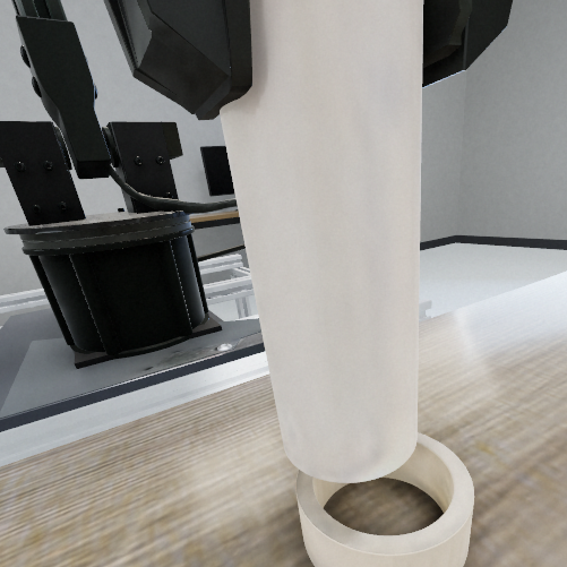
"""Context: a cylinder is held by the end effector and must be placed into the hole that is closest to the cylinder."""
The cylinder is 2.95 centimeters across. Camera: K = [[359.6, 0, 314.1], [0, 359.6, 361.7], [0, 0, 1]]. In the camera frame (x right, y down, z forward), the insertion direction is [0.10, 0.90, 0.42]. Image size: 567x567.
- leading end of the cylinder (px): x=348, y=435
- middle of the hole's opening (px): x=380, y=476
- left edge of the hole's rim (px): x=313, y=476
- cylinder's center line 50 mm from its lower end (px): x=327, y=190
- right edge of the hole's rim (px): x=452, y=475
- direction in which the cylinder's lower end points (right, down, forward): [0.11, 0.89, 0.44]
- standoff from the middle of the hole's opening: 1.25 cm
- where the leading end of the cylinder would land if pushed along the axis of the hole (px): x=352, y=477
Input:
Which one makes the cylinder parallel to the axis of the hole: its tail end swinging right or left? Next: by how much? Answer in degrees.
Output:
right, 0.7°
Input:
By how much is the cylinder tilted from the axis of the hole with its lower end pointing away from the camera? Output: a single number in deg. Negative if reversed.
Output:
1.2
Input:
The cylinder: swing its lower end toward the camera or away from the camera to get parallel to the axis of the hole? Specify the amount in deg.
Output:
toward, 1.2°
